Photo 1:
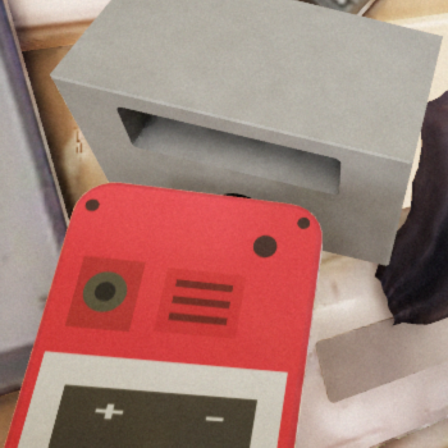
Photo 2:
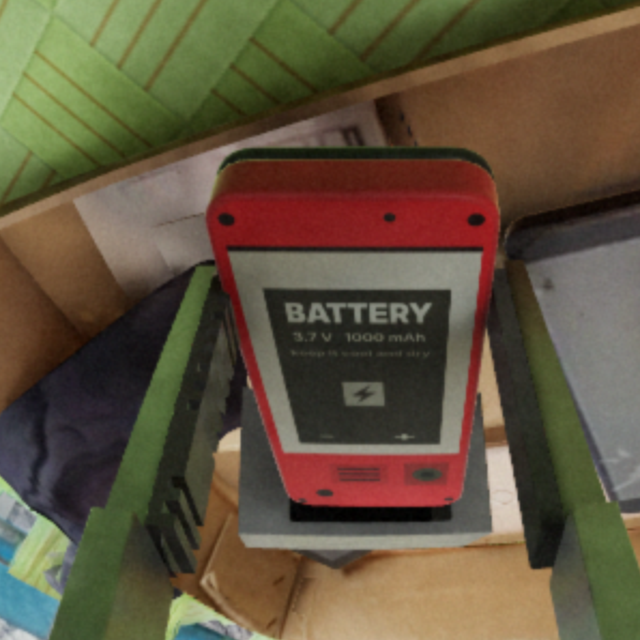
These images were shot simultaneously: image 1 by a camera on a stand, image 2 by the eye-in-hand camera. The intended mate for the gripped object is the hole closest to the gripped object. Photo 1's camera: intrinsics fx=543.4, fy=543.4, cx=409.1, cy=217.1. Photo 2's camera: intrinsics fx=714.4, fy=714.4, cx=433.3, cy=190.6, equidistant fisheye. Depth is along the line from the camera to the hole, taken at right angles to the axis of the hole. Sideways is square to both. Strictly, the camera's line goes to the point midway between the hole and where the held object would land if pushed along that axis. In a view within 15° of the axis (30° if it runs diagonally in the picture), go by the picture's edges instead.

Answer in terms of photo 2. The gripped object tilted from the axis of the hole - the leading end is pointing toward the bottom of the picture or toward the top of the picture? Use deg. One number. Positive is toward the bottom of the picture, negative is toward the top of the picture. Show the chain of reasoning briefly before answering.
Leading end at (375, 487)
50 mm back along its center line: (366, 391)
If it were straight, that would be at (401, 445)
The difference has a component of 54.0 px toward the top of the picture
At about 4.48 px/mm, that's 54.0 / 4.48 = 12.1 mm
Its rear end leans asin(12.1 / 50) = 14° that way, so its leading end points toward the bottom of the picture
Answer: 14
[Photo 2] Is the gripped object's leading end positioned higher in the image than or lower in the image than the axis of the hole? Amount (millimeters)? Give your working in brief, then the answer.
Leading end at (375, 487), hole at (370, 500)
Gap along the axis ≈ 11.7 mm
Pushed straight in, it lands at (370, 495)
Its miss has a component of 5.8 px toward the top of the picture
Scale that way ≈ 3.34 px/mm
Offset = 5.8 / 3.34 = 1.7 mm
Answer: 1.7 mm higher
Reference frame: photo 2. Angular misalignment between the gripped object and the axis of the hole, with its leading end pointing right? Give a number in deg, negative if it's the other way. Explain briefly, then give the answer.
Leading end at (375, 487)
50 mm back along its center line: (366, 391)
If it were straight, that would be at (401, 445)
The difference has a component of 35.7 px left
At about 4.72 px/mm, that's 35.7 / 4.72 = 7.6 mm
Its rear end leans asin(7.6 / 50) = 9° that way, so its leading end points right
Answer: 9
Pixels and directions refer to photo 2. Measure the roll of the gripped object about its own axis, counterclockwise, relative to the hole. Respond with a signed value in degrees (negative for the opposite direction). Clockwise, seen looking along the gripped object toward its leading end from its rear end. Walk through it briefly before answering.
Across its leading end, its midline runs from (301, 486) to (449, 487)
Matched to the hole, that would run from (301, 489) to (449, 483)
So it's rolled about 3° clockwise
Answer: -3
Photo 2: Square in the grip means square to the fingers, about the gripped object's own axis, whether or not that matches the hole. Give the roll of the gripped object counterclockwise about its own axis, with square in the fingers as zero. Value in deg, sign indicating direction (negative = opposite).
-2
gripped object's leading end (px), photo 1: (212, 201)
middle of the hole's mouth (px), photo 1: (232, 153)
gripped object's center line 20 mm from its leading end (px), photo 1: (192, 299)
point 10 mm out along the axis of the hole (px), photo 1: (214, 190)
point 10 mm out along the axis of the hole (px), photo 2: (374, 495)
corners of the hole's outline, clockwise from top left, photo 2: (288, 477), (449, 478), (452, 520), (288, 521)
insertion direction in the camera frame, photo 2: [-0.18, 0.56, 0.81]
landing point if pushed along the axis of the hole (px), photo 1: (233, 158)
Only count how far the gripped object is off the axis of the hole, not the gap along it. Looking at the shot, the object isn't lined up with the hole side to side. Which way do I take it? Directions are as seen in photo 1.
Left
